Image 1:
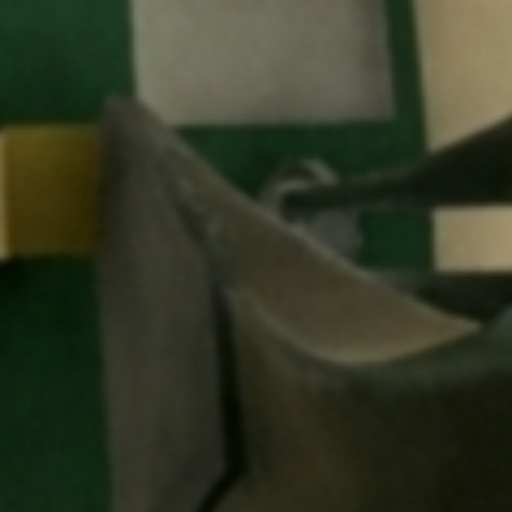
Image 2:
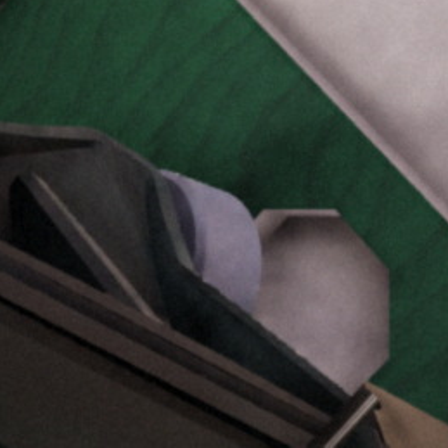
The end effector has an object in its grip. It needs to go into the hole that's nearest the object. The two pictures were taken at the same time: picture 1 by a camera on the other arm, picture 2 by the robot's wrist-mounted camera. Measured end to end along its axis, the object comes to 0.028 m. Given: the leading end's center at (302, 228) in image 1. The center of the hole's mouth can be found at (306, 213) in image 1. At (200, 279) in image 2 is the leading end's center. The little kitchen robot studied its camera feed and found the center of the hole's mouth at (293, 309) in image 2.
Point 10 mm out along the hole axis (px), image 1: (325, 211)
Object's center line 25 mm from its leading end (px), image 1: (327, 234)
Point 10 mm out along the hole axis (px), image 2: (260, 304)
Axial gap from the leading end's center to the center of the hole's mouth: 11.6 mm
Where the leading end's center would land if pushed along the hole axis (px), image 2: (240, 285)
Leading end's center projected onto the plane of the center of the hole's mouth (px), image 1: (280, 230)

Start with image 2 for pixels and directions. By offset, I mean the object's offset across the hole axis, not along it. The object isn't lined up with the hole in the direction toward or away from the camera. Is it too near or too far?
Too far

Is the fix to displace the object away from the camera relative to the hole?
No

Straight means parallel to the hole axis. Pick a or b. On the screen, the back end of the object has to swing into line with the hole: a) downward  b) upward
a

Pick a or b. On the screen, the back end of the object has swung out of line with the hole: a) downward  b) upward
b

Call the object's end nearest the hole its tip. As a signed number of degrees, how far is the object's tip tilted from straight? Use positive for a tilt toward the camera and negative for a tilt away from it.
+16°

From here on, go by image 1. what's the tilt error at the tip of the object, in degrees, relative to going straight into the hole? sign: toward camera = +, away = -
-17°

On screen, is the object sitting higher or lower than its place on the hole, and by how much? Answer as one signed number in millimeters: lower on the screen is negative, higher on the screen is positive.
-3.8 mm

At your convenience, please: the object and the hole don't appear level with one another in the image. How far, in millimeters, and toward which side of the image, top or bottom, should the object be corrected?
Toward the top, 3.8 mm
